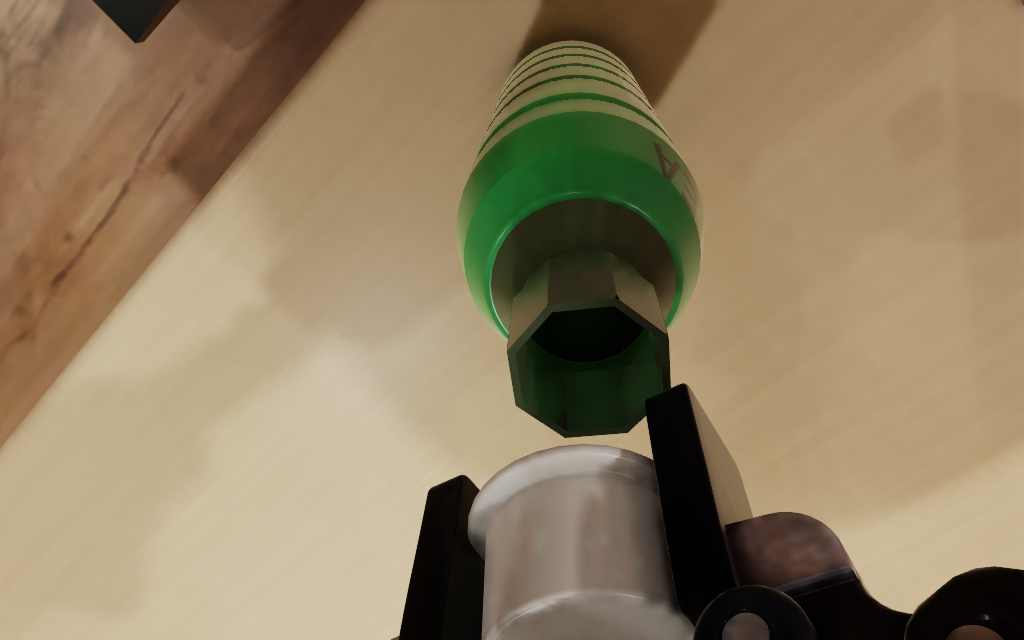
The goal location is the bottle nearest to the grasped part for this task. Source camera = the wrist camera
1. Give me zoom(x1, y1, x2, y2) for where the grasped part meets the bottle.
zoom(310, 140, 810, 640)
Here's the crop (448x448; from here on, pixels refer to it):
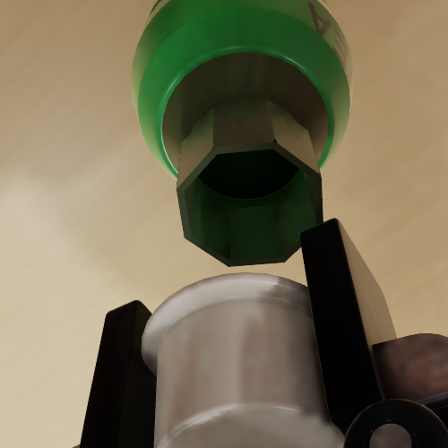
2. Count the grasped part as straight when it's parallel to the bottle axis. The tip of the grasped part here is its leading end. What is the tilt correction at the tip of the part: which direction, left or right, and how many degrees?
Right, 2°
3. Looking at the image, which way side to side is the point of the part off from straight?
Left
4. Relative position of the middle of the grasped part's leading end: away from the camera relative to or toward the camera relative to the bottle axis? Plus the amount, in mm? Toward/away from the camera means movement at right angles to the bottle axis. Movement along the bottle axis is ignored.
17 mm away
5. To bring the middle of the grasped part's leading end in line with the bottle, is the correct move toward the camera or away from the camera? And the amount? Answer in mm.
17 mm toward
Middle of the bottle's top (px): [250, 208]
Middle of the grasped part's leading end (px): [241, 344]
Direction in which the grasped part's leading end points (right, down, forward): [0.00, -0.54, 0.84]
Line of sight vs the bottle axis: 33°
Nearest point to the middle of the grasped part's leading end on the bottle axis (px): [255, 266]
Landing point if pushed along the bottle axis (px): [238, 280]
